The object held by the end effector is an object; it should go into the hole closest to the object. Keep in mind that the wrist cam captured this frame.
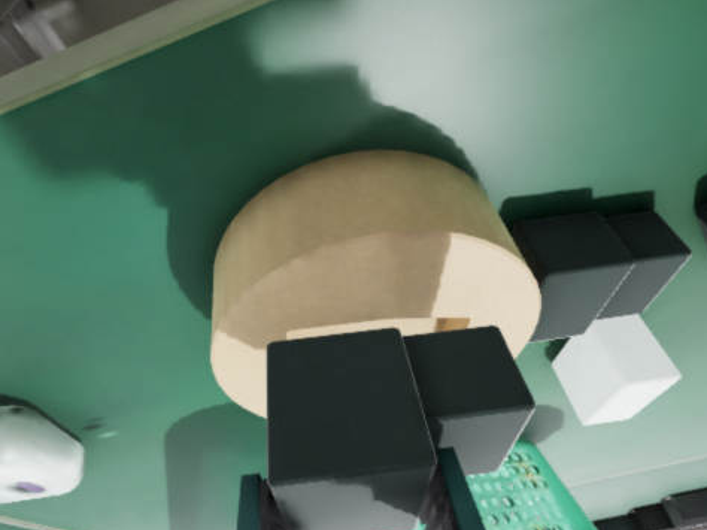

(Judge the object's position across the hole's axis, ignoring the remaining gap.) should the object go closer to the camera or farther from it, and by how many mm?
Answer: farther from the camera, 29.5 mm
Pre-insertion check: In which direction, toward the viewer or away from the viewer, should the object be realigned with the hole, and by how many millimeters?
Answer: Away from the viewer, 29.5 mm
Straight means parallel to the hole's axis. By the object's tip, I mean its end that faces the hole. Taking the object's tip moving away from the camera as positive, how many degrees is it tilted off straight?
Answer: 5°
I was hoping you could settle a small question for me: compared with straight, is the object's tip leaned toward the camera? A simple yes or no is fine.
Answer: No
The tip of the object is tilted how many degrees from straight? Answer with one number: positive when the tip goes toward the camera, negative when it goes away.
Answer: -5°
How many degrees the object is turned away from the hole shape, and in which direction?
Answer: 2° counterclockwise
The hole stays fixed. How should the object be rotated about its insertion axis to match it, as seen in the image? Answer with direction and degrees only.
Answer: clockwise 2 degrees
